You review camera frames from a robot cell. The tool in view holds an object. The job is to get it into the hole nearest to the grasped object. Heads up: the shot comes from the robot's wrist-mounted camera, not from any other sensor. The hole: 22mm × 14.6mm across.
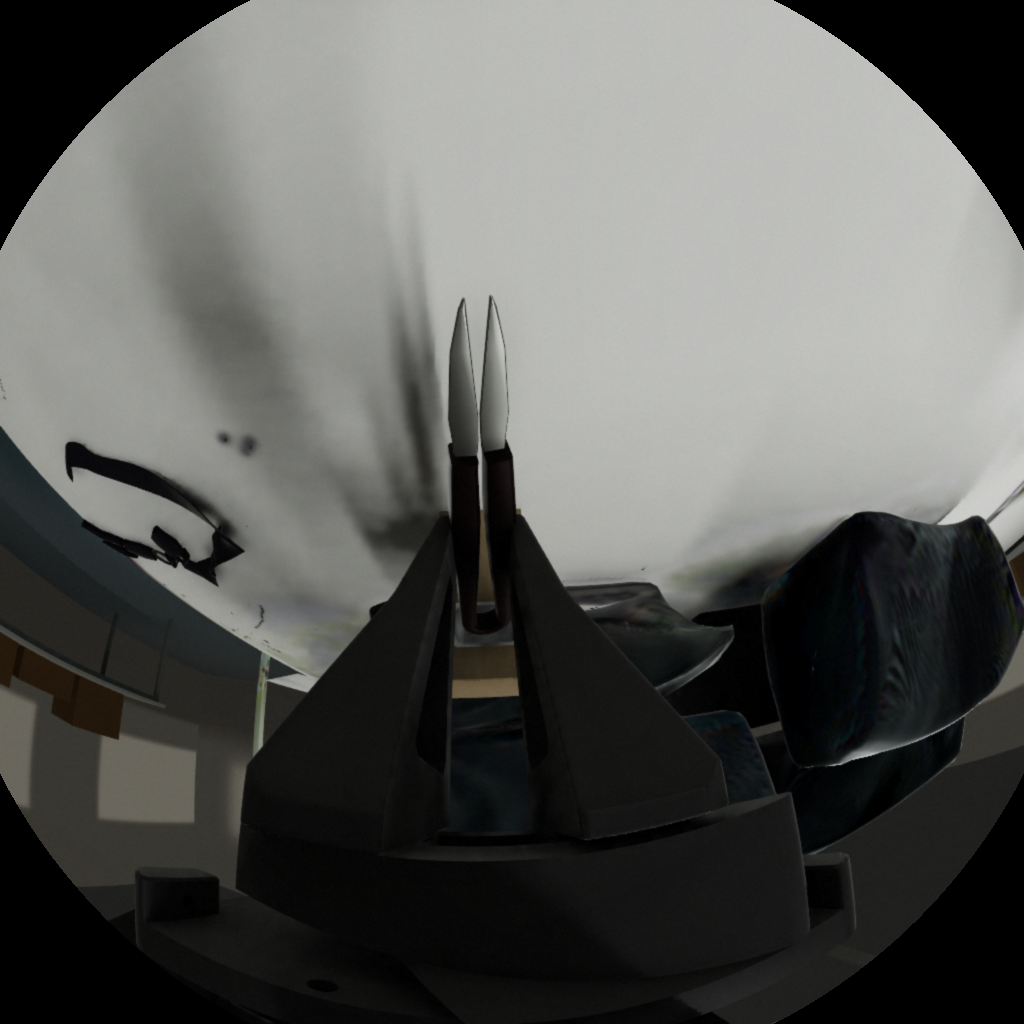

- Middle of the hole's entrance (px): (485, 623)
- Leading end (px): (486, 626)
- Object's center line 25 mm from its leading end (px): (484, 585)
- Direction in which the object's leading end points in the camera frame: [-0.03, 0.72, 0.69]
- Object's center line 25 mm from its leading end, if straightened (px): (484, 598)
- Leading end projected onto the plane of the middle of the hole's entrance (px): (486, 629)
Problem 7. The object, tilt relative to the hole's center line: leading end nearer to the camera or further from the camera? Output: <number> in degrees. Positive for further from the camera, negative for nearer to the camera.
-10
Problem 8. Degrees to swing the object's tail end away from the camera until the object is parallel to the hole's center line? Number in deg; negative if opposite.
-10
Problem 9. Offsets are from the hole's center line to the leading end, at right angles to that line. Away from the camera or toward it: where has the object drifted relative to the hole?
Toward it
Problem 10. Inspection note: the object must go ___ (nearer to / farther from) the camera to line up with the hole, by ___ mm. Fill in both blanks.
Farther from, 2 mm
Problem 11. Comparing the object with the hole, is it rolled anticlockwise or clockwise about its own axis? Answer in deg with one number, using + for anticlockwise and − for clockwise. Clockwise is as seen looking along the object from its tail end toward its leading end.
9
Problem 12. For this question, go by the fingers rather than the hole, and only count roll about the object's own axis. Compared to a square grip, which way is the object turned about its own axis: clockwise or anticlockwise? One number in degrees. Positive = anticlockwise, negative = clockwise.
10
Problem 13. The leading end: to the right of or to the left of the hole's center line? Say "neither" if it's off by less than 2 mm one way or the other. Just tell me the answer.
neither
